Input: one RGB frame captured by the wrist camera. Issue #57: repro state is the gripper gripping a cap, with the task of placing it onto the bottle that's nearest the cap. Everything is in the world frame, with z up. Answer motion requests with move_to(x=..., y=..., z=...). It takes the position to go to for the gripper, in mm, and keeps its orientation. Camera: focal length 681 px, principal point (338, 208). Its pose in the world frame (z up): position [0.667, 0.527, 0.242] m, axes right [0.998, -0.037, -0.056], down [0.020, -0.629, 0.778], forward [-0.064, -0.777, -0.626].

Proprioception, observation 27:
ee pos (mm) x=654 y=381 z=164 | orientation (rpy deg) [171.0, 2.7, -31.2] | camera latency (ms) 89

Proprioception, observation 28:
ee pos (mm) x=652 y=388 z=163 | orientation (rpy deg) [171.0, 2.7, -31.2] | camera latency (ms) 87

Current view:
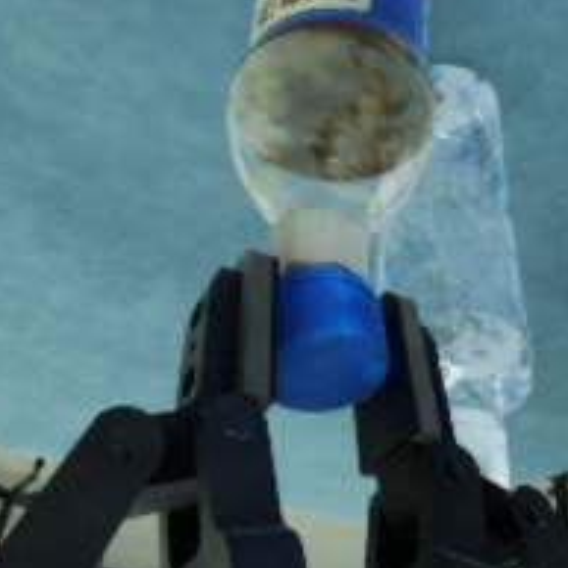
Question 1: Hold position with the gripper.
move_to(x=652, y=388, z=163)
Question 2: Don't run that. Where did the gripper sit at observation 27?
x=654 y=381 z=164
